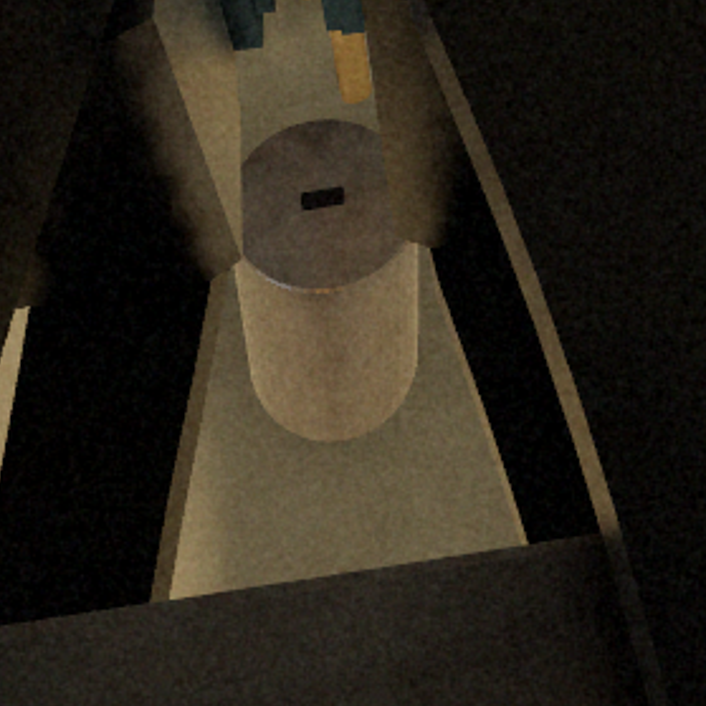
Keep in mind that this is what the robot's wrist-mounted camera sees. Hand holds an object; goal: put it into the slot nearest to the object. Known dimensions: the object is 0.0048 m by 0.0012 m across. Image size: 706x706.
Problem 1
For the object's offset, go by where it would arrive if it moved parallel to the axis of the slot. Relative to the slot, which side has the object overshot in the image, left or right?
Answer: Right
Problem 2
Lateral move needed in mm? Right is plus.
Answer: -6.1 mm
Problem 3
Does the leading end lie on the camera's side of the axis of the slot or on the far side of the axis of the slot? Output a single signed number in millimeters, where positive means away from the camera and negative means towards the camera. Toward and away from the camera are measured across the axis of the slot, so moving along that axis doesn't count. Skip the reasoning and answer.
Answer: +7.8
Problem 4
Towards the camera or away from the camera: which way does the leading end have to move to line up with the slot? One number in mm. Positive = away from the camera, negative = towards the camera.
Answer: -7.8
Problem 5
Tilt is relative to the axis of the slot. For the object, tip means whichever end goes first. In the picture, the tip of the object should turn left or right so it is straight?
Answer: left
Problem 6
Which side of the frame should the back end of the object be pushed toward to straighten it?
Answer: Right
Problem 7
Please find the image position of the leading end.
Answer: [357, 99]
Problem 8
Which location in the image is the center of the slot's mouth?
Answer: [322, 198]
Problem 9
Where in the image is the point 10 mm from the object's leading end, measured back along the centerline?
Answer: [350, 56]
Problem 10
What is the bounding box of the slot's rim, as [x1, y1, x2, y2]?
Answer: [299, 185, 346, 211]
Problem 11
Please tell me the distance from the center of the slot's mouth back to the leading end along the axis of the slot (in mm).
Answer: 12.5 mm
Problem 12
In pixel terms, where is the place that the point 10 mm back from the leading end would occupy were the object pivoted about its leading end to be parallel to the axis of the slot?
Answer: [355, 55]
